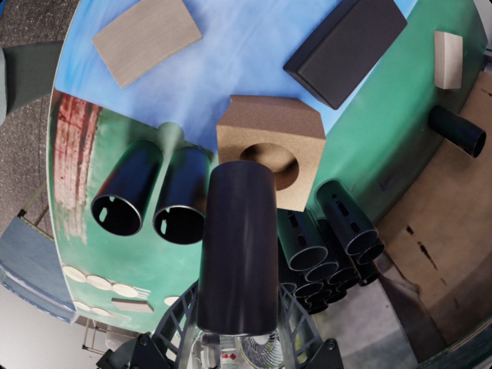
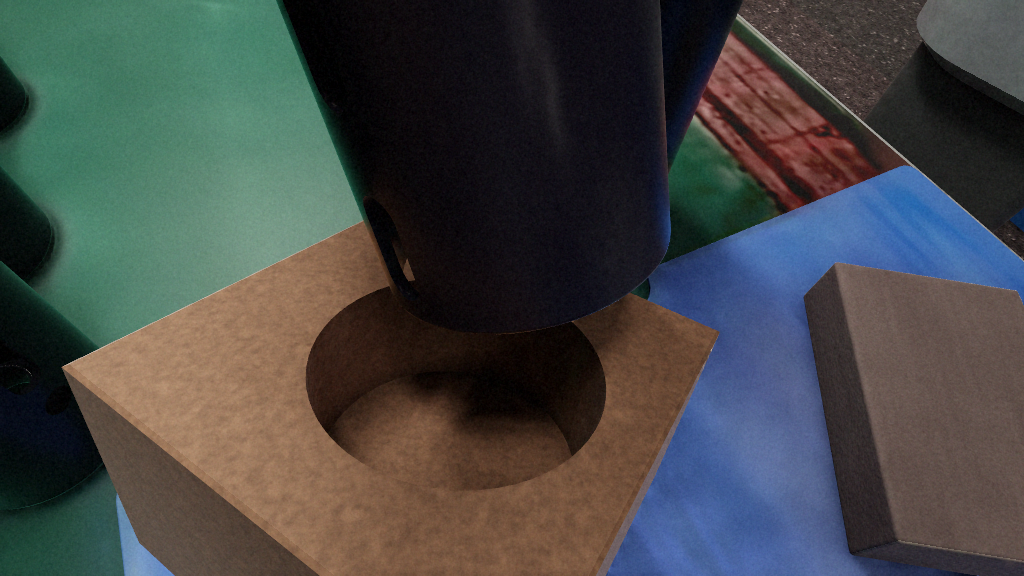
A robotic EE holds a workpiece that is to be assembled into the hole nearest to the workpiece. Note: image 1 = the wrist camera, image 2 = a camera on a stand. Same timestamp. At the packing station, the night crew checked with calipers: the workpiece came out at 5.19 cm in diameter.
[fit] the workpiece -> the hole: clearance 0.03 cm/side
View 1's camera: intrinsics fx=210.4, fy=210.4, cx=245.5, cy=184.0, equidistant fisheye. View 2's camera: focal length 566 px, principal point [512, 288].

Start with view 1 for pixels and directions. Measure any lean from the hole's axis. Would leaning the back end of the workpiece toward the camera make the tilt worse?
No

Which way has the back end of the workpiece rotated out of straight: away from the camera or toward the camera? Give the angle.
Away from the camera, 15.3°

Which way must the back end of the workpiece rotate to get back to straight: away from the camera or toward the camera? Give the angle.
Toward the camera, 15.3°

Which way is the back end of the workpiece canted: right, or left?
It's canted right.

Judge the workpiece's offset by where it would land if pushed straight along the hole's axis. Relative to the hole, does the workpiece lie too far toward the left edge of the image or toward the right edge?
It lies too far toward the left edge.
